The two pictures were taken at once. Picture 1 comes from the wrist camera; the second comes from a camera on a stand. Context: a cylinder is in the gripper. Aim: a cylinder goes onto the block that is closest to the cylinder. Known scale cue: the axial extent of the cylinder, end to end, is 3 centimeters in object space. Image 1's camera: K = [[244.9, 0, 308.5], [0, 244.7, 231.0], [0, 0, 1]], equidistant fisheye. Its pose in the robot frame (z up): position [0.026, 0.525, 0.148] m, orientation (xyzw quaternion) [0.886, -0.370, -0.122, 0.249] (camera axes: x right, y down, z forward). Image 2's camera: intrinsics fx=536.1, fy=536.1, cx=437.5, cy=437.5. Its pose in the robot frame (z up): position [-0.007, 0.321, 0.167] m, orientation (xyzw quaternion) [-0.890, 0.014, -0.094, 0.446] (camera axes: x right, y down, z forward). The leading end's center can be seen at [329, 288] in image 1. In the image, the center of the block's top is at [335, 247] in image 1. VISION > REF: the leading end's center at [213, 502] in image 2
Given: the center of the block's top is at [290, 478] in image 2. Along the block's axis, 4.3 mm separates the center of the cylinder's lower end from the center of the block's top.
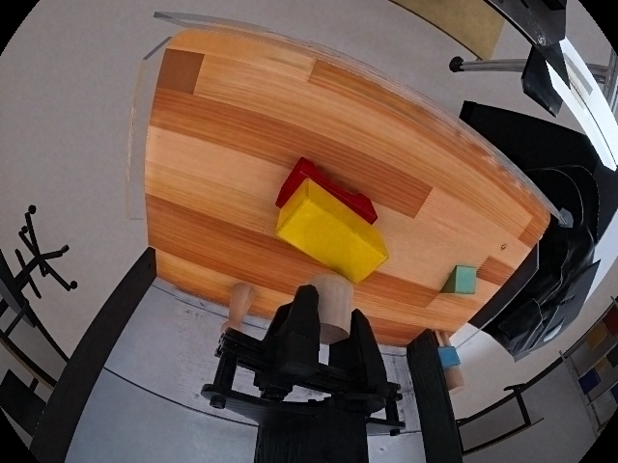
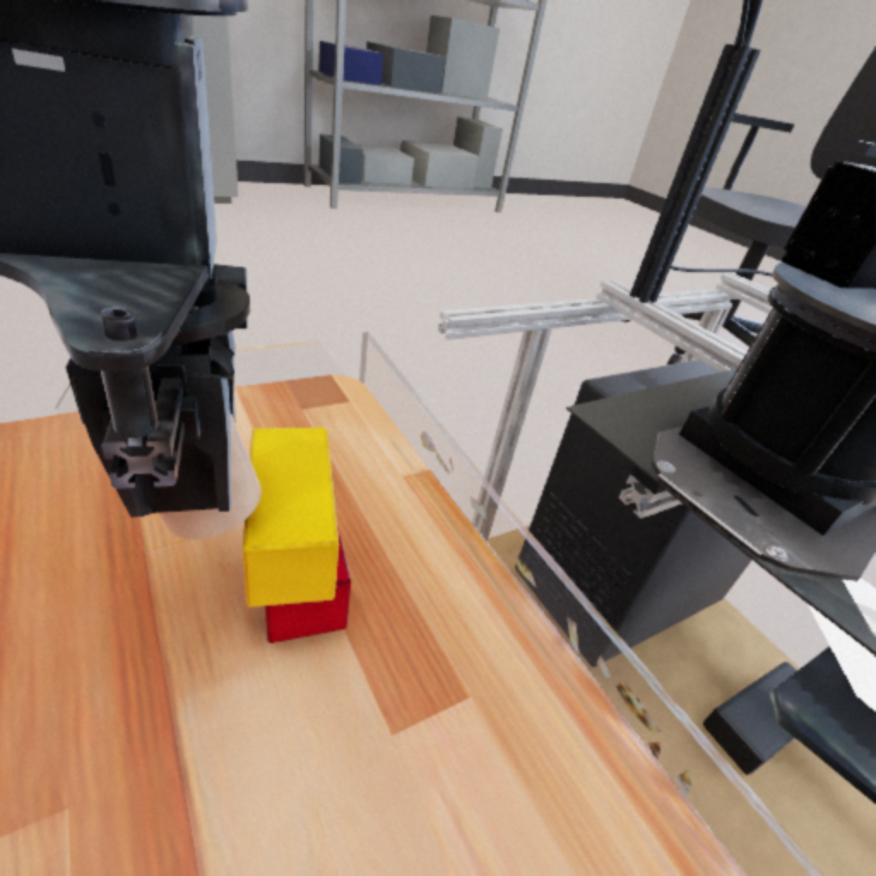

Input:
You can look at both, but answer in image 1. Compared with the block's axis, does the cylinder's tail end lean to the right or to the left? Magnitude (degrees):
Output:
left, 8.9°
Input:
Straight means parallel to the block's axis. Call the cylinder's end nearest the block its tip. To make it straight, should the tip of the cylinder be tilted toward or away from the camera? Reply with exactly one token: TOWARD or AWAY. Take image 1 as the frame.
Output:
AWAY
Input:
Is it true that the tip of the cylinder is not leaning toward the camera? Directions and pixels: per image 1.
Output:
No
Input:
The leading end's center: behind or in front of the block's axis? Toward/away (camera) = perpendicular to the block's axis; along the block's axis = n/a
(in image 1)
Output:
behind
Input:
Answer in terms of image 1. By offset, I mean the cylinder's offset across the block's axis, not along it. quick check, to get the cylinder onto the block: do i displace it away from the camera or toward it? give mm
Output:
toward the camera, 27 mm
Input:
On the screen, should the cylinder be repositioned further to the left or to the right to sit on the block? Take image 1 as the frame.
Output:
It should be repositioned further to the right.
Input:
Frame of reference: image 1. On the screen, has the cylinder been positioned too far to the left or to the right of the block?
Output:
It has been positioned too far to the left.
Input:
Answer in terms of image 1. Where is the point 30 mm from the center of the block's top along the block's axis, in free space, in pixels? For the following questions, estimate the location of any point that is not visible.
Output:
[338, 286]
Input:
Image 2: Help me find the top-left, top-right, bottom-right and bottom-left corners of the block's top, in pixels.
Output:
[251, 426], [327, 425], [339, 542], [241, 548]
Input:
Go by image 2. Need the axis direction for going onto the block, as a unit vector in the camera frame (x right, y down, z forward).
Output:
[-0.15, 0.80, 0.59]
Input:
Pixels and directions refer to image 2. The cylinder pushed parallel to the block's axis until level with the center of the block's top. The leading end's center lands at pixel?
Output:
[214, 512]
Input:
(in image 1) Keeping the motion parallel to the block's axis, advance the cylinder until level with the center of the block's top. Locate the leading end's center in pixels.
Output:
[329, 283]
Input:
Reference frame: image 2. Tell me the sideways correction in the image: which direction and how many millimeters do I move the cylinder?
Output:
Right, 24 mm
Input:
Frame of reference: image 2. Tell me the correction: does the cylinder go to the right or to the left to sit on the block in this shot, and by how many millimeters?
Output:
To the right, 24 millimeters
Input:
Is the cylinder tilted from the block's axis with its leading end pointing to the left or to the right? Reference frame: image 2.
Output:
right
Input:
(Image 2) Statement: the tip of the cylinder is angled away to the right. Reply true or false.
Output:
true
